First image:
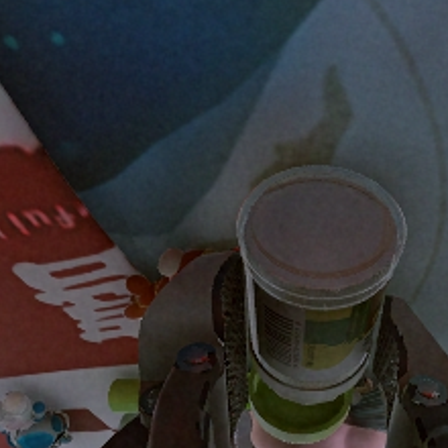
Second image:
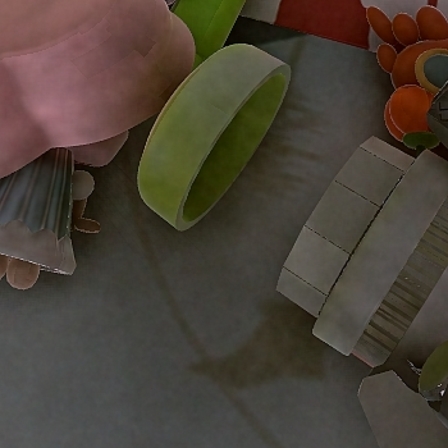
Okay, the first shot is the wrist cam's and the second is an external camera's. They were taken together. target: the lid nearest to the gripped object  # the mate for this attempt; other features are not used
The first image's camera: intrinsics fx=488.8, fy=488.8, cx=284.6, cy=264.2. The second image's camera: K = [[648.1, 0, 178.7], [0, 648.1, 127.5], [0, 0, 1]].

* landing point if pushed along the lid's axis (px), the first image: (304, 389)
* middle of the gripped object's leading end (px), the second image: (326, 215)
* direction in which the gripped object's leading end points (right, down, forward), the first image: [-0.01, 0.61, 0.79]
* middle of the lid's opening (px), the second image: (235, 149)
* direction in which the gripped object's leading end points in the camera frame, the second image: [-0.79, -0.49, 0.38]
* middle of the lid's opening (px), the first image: (300, 383)
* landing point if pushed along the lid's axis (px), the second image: (231, 151)
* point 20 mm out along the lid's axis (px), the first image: (303, 356)
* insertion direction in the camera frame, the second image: [-0.79, -0.54, 0.29]
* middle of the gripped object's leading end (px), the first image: (307, 356)
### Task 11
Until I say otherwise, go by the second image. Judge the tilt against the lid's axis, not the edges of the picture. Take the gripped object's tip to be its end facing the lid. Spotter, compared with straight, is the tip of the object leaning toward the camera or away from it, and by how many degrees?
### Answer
Away from the camera, 5°
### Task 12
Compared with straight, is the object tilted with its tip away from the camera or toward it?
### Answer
It's tilted with its tip away from the camera.
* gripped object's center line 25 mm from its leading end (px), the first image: (311, 321)
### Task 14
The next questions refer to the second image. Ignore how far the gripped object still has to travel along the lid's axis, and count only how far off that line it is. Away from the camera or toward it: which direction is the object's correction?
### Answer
Away from the camera.
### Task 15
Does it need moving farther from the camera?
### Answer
Yes.
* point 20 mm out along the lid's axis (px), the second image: (313, 201)
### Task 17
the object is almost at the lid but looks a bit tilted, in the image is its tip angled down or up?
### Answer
its tip is angled down.
